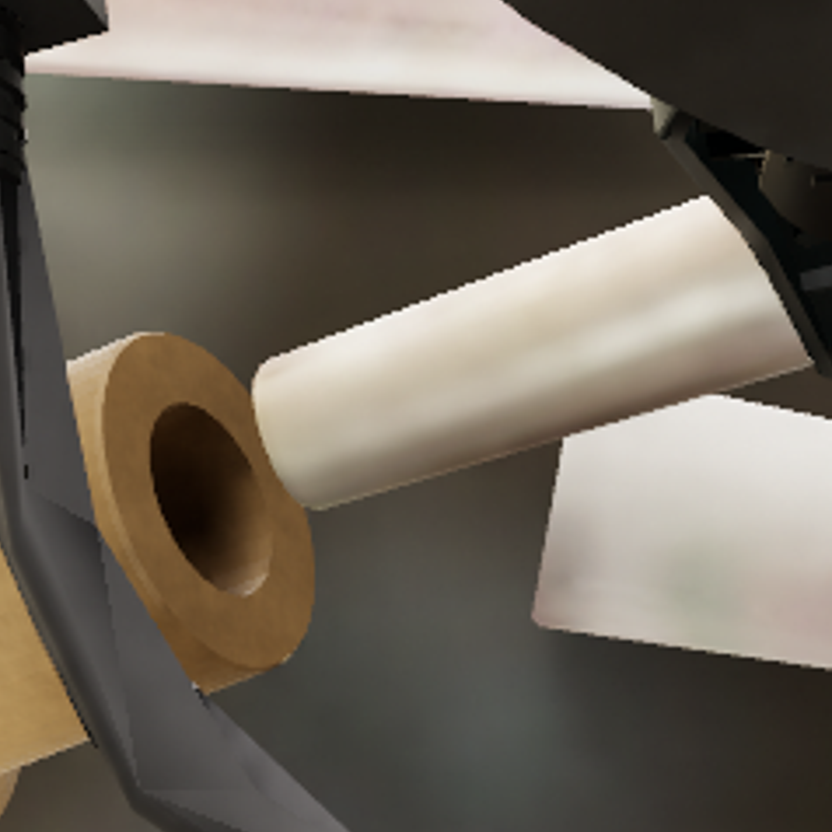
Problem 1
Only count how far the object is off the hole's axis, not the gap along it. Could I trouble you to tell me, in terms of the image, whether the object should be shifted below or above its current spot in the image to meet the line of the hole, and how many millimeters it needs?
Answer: Below, 2 mm

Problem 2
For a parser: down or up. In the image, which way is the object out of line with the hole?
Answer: up

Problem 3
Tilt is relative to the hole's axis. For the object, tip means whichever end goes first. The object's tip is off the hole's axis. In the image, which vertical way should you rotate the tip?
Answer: Down

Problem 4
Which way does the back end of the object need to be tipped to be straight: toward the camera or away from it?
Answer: The back end needs to be tipped toward the camera.

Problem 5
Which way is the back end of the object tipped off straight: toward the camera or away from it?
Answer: The back end is tipped away from the camera.

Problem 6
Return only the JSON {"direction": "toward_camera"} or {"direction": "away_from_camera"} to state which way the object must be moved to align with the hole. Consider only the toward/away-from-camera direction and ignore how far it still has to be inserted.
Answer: {"direction": "toward_camera"}
